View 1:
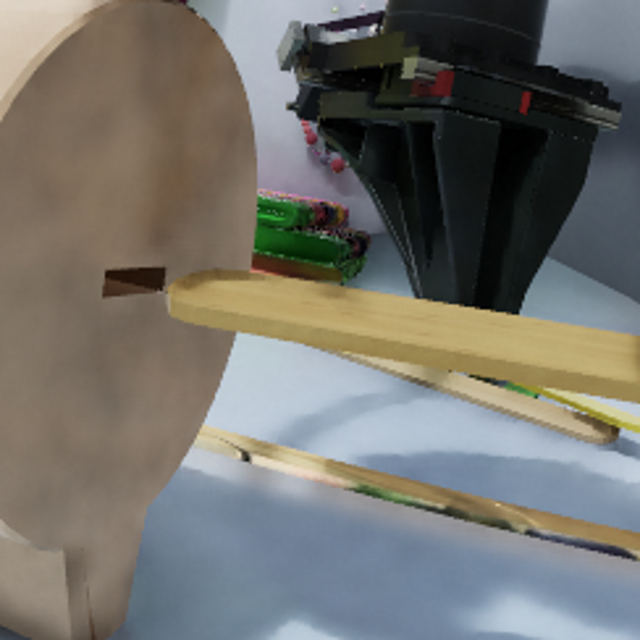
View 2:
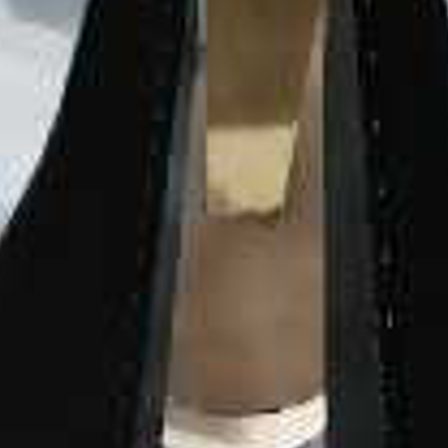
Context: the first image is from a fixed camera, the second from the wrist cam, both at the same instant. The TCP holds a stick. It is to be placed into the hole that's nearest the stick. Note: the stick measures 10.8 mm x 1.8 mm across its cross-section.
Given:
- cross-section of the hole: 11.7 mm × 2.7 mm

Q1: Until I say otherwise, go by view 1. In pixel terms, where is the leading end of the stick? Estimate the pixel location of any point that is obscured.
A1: (176, 288)
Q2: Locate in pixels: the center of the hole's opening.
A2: (136, 281)
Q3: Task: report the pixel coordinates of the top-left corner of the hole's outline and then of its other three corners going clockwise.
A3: (105, 269), (166, 266), (163, 291), (101, 298)
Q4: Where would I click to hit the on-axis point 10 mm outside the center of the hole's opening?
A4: (221, 300)
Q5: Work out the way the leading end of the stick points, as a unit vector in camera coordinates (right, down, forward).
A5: [-0.98, -0.17, 0.12]
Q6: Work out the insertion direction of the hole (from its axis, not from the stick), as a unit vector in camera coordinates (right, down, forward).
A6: [-0.97, -0.21, 0.11]
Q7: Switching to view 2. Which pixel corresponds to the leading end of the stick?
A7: (245, 204)
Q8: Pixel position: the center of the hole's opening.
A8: (241, 210)
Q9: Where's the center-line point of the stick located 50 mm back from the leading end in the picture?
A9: (253, 106)
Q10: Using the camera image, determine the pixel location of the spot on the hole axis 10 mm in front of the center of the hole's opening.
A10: (243, 192)
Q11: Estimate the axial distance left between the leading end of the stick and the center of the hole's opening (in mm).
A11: 5 mm
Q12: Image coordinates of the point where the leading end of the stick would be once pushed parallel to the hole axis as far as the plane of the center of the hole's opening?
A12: (244, 213)
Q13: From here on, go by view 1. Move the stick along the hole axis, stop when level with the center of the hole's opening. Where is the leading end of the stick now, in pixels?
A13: (134, 278)
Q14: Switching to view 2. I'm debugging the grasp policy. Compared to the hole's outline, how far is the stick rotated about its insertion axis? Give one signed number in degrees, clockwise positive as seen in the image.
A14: -15°
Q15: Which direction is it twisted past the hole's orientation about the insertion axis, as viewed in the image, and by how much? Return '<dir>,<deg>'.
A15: counterclockwise,15
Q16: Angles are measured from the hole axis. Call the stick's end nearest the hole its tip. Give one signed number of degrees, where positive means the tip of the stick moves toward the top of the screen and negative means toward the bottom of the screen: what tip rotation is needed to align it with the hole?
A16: -3
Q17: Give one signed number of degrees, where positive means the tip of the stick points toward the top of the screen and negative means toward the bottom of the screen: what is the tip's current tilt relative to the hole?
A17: 3
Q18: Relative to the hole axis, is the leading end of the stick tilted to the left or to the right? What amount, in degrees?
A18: Right, 1°
